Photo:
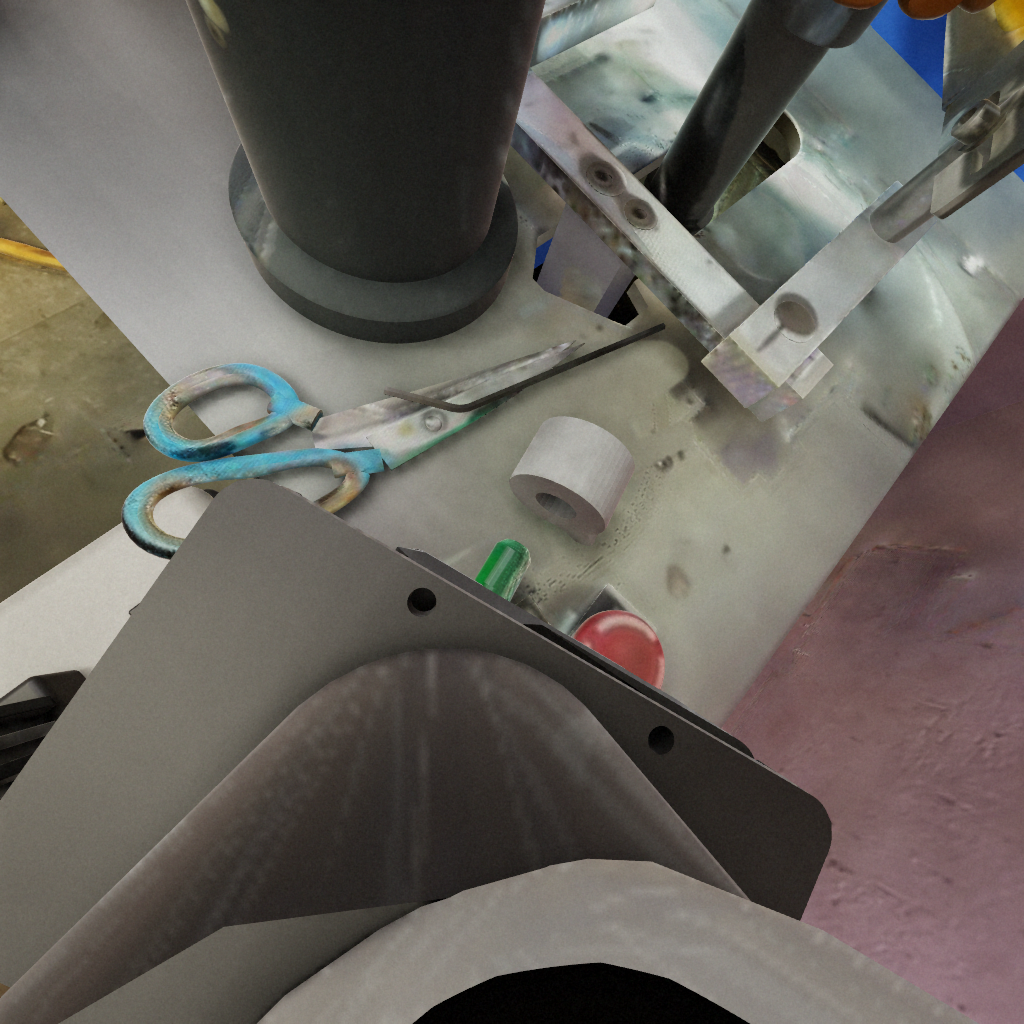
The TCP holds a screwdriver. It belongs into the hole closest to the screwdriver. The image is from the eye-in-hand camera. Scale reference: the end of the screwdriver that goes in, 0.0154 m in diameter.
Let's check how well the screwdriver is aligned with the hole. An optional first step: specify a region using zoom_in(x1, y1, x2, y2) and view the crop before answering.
zoom_in(470, 450, 630, 610)
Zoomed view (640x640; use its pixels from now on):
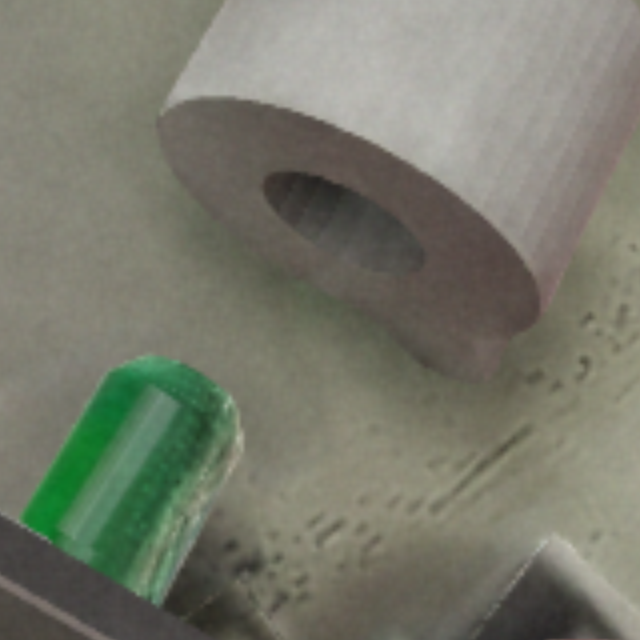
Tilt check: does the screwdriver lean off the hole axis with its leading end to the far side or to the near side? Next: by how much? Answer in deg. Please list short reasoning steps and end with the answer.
If it were straight, the screwdriver would be seen about 75° from end-on
It's seen about 76° from end-on
Its back end leans 76 - 75 = 1° to the far side, so its leading end points to the near side
Final answer: 1° to the near side
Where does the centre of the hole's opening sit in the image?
[343, 224]
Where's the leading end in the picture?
[193, 376]
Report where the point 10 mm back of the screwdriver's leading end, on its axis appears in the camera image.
[143, 465]
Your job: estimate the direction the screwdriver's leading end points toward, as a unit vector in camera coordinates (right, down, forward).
[0.48, -0.83, 0.30]
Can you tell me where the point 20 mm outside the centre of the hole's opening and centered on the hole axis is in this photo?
[252, 392]
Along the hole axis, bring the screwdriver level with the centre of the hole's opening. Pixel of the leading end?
[296, 190]
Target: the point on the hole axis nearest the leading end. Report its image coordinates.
[242, 410]
